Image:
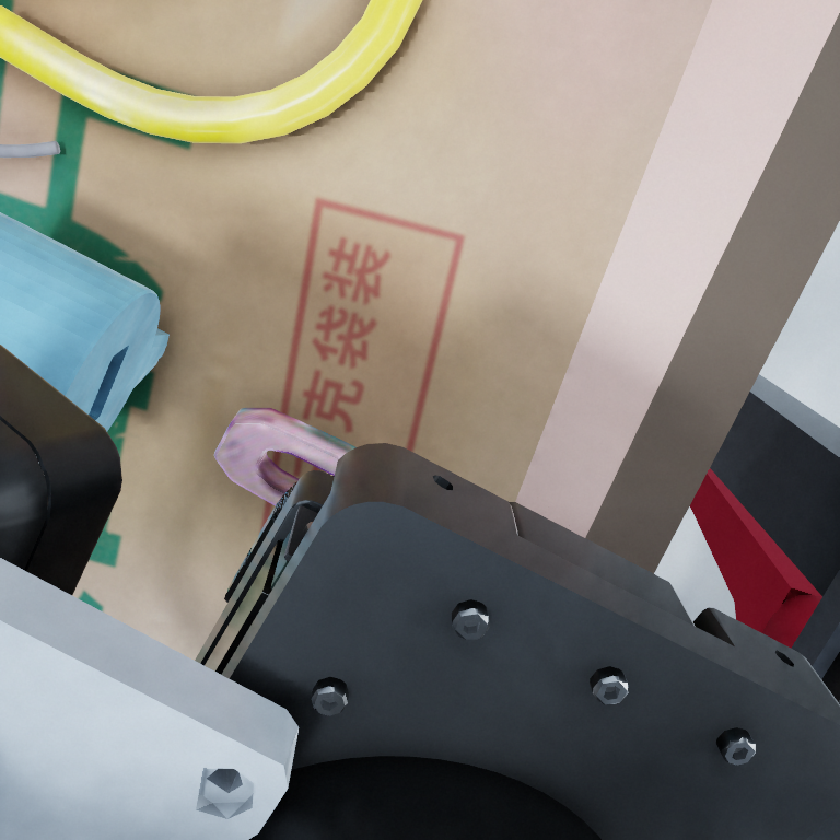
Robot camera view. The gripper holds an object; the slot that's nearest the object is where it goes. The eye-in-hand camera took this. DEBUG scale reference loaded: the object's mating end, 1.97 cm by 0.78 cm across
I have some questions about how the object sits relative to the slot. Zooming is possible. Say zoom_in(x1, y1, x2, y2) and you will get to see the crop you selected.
zoom_in(10, 230, 300, 520)
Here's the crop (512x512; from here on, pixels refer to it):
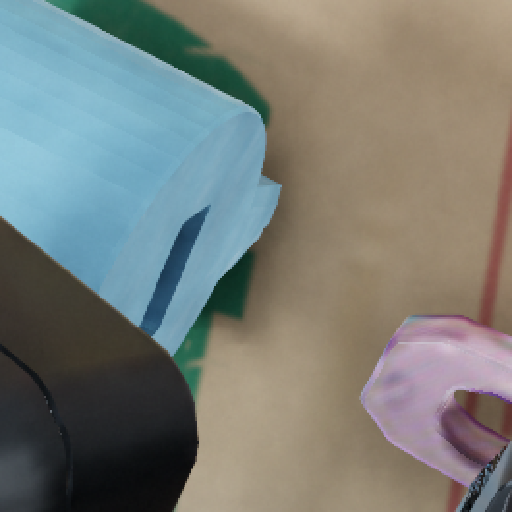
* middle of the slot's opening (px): (169, 279)
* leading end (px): (382, 356)
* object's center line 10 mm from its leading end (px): (452, 392)
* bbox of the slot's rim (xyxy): [129, 203, 209, 355]
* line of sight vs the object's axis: 87°
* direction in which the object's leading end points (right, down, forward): [-0.87, -0.47, -0.15]
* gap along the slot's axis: 28.0 mm
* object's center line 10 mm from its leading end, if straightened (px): (452, 391)
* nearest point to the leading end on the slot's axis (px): (371, 379)
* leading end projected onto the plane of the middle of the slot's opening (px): (181, 256)
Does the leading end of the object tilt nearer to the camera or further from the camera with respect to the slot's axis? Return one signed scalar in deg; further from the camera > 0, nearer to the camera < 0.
-2
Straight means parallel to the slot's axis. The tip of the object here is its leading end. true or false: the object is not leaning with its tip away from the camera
true
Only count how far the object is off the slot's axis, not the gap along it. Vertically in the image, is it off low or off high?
High
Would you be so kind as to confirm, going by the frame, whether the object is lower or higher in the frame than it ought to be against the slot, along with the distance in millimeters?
Higher, 3.3 mm
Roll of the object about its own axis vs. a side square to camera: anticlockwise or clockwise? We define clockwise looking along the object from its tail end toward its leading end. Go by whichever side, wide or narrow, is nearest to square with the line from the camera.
anticlockwise
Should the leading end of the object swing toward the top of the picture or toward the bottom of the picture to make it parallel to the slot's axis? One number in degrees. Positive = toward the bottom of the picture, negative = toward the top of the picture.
1
